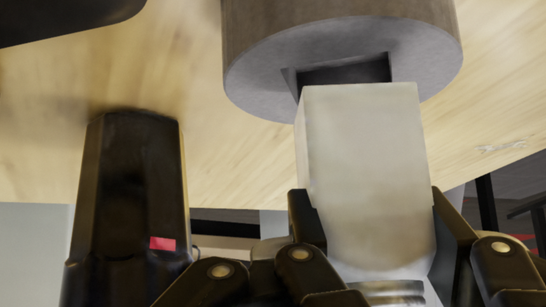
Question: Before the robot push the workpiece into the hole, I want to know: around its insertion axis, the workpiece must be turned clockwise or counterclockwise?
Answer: Counterclockwise

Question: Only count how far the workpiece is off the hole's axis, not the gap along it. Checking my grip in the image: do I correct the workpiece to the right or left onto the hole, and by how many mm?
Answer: Left, 2.5 mm

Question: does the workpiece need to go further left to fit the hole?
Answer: yes

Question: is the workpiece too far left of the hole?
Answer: no

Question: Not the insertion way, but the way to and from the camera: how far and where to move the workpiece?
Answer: 9.1 mm farther from the camera

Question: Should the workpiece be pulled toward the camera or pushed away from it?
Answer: pushed
